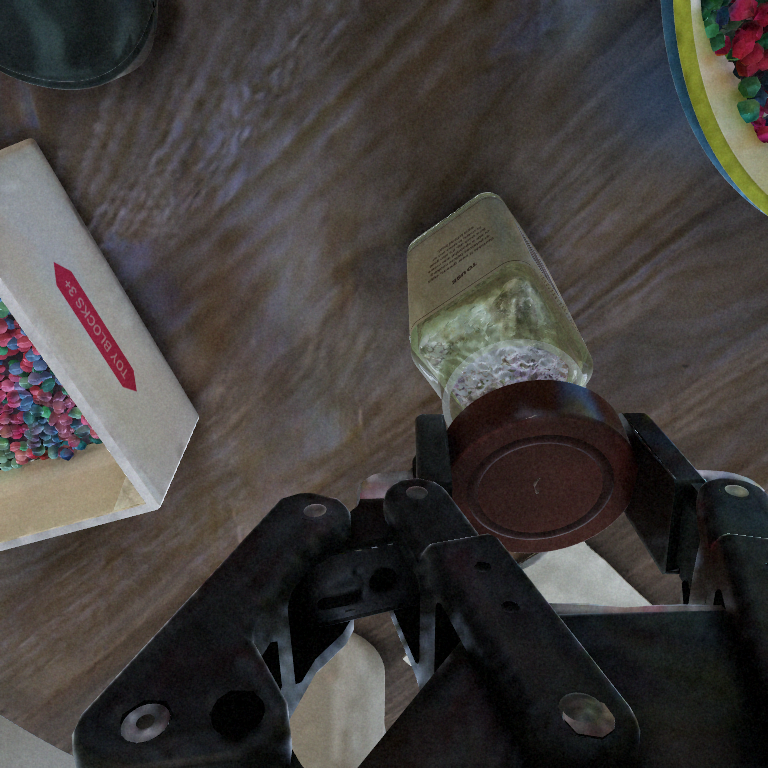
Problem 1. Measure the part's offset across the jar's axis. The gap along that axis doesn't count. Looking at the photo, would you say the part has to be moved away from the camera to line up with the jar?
No
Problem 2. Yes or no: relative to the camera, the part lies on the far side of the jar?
Yes
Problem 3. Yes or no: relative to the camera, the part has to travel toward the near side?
Yes
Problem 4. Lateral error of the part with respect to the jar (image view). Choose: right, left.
Right
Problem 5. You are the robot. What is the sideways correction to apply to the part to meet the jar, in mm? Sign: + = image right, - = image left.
-0.6 mm
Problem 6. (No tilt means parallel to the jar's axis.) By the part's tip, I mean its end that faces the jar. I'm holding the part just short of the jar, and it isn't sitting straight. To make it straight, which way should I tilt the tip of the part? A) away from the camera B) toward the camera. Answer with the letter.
A
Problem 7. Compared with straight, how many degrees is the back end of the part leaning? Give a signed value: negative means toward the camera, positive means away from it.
+4°
